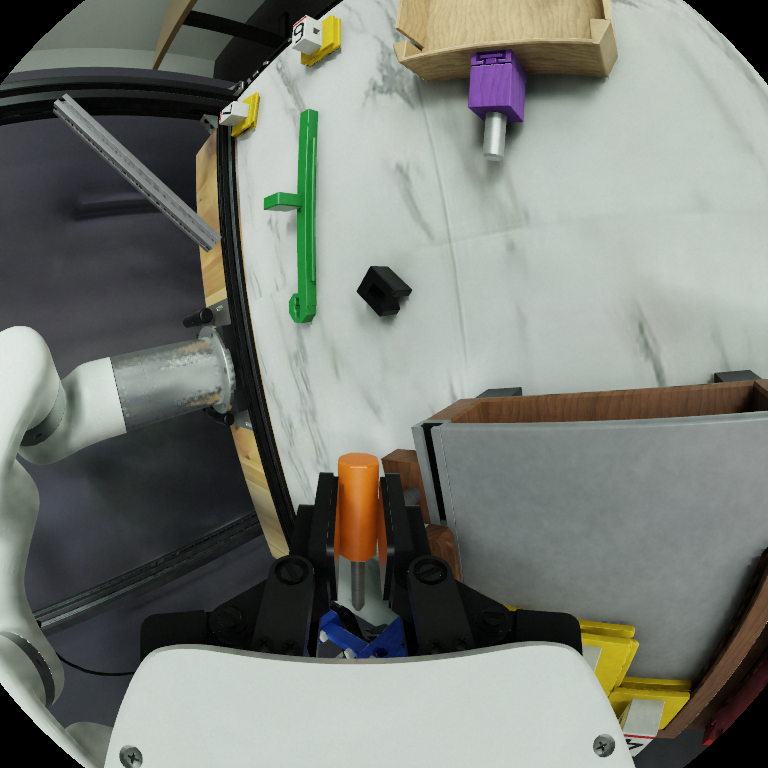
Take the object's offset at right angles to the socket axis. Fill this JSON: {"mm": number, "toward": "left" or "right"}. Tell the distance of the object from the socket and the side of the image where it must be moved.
{"mm": 3.1, "toward": "right"}
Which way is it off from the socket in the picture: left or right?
Left
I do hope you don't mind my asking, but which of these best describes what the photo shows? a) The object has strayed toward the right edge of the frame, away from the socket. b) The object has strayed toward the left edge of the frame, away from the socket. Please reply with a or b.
b
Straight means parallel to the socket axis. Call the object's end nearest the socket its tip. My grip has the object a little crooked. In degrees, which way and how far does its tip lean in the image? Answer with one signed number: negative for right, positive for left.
13°
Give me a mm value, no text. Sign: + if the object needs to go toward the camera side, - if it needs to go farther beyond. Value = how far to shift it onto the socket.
2.4
